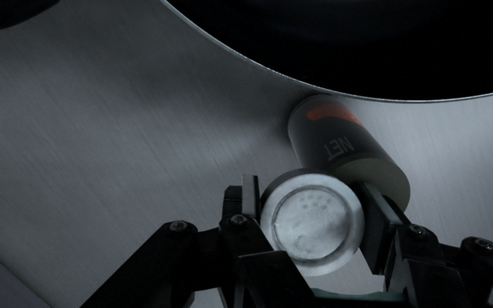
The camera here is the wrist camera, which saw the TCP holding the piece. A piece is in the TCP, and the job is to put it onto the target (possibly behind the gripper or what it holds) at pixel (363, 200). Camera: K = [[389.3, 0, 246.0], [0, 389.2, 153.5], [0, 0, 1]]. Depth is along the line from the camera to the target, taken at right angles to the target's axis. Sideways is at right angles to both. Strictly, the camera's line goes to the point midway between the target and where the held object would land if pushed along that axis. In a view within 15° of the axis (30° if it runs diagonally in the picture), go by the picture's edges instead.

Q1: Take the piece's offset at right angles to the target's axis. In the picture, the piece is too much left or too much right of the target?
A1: Too much left
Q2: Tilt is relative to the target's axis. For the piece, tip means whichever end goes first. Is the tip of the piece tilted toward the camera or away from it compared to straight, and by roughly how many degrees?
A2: Away from the camera, 16°
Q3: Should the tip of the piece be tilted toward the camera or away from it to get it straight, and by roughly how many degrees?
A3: Toward the camera, 16°
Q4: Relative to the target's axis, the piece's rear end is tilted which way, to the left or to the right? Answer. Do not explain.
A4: Right
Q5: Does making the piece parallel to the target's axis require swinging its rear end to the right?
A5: No
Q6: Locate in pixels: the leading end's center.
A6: [305, 216]
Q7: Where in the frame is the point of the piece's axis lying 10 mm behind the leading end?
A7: [310, 224]
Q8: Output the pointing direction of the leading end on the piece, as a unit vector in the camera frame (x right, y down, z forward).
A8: [-0.05, -0.14, 0.99]
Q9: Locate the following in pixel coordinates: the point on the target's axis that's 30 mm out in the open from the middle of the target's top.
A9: [388, 245]
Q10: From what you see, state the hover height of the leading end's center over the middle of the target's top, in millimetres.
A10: 8
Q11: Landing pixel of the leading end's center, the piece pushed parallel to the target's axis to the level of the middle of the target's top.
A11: [302, 205]
